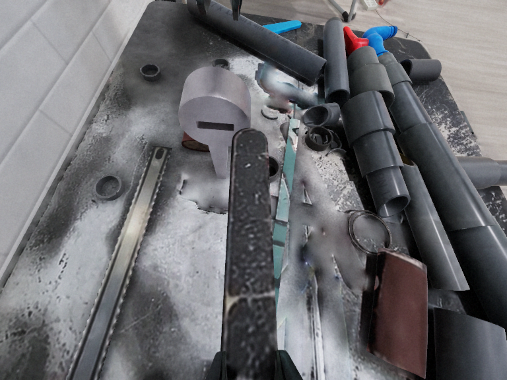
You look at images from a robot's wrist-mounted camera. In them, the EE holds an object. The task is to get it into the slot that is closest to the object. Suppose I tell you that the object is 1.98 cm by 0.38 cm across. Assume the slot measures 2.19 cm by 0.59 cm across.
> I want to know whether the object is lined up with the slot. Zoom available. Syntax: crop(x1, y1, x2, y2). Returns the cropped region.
crop(150, 80, 350, 280)
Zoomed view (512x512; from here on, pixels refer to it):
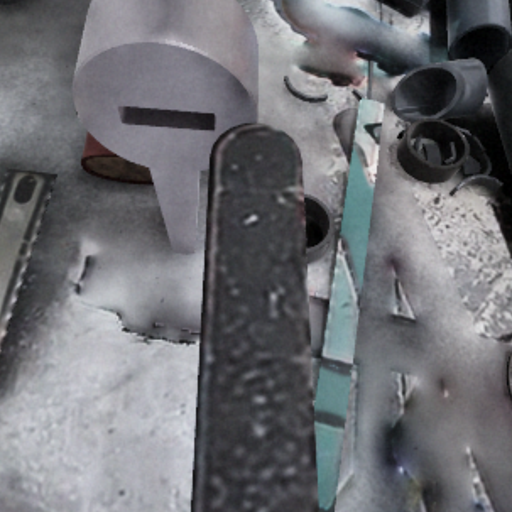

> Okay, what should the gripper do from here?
Turn the object 3° clockwise, as seen from its rear end. Move the object 20.0 mm left and 4.7 mm farther from the camera. Then slide it straight in.

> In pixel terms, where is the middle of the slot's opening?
(168, 118)

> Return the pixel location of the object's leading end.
(256, 127)

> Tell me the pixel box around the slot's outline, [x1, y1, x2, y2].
[117, 105, 215, 131]

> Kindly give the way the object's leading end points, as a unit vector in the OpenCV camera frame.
[-0.01, -0.92, 0.40]

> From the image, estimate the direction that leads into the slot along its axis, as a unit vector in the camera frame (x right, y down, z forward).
[0.00, -0.93, 0.38]

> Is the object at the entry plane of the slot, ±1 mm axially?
no

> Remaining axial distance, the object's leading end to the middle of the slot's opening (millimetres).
3.9 mm

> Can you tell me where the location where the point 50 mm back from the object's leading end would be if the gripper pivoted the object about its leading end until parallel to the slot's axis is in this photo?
(253, 344)

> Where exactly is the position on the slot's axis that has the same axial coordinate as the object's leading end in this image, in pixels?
(166, 132)

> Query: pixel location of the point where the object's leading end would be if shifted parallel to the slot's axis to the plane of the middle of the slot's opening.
(256, 113)
